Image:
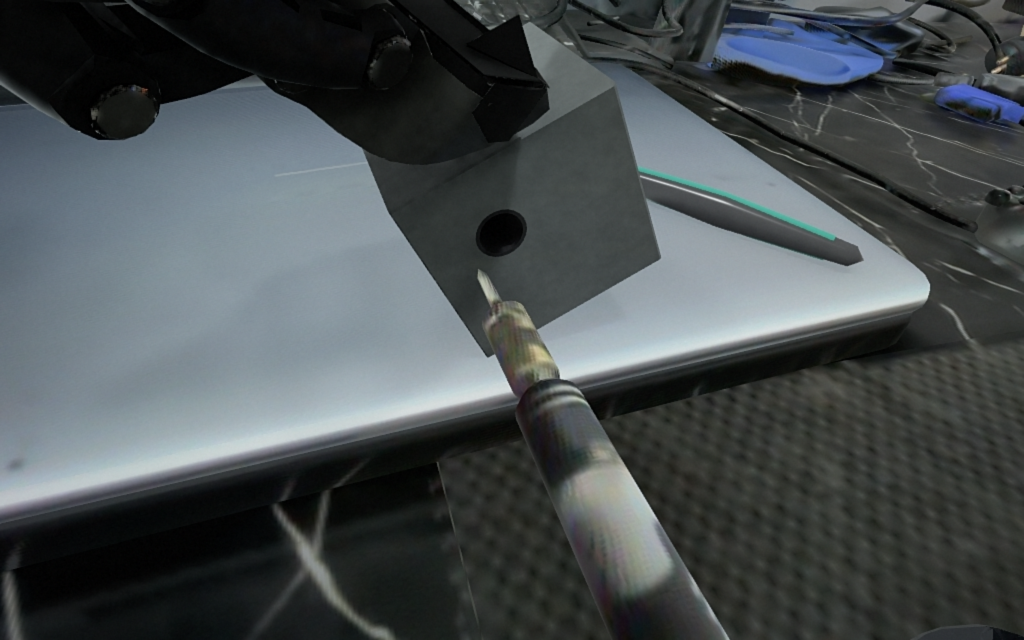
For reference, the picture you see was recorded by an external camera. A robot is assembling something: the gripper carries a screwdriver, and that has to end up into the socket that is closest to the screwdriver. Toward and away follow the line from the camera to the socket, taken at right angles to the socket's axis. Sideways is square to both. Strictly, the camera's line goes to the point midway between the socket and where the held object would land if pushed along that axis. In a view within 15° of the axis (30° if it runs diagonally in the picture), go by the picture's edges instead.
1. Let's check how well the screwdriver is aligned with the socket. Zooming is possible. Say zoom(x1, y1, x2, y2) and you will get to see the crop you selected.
zoom(380, 170, 570, 360)
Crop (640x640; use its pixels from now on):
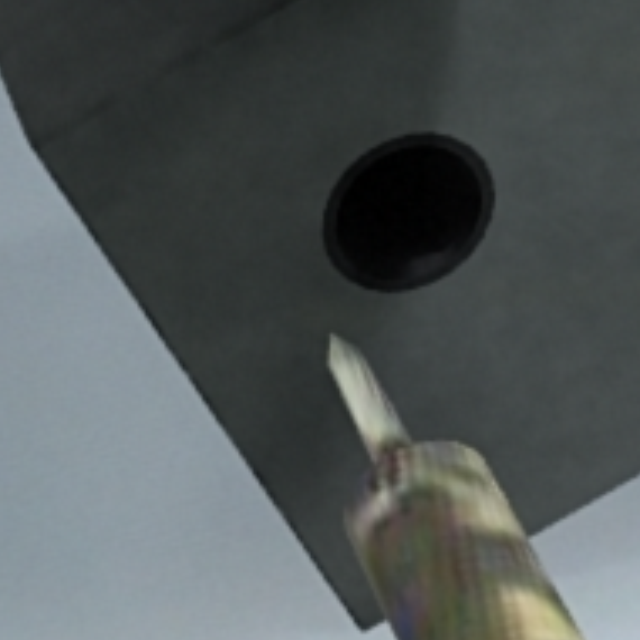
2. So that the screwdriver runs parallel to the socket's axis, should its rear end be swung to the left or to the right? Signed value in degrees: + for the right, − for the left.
1
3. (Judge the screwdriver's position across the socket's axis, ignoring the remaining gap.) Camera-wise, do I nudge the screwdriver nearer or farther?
nearer
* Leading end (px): (331, 333)
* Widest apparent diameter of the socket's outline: 156 px
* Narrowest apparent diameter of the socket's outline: 124 px
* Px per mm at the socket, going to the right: 14.1
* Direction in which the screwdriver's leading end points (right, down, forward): [-0.33, -0.63, 0.70]
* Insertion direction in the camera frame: [-0.35, -0.61, 0.71]
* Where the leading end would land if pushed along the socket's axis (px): (315, 303)
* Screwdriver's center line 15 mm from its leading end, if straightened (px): (402, 460)
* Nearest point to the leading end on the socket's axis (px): (428, 243)
